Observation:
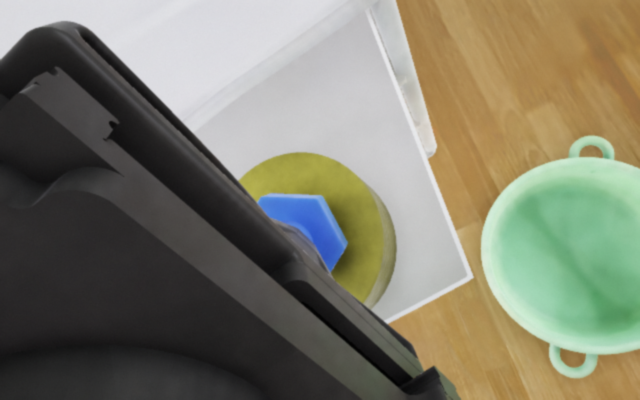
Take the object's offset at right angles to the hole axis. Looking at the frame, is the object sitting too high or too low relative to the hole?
Too high
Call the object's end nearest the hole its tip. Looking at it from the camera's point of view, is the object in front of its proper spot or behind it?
front
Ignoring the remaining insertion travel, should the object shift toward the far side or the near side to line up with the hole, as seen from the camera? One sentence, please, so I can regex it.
It should shift toward the far side.
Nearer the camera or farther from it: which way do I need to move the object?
Farther from it.
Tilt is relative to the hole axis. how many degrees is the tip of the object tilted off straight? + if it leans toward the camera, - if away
-12.8°
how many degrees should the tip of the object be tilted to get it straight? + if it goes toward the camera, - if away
+12.8°
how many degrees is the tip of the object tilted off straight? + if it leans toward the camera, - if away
-12.8°
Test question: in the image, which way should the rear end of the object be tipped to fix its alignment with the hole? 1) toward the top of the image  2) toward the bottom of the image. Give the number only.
1
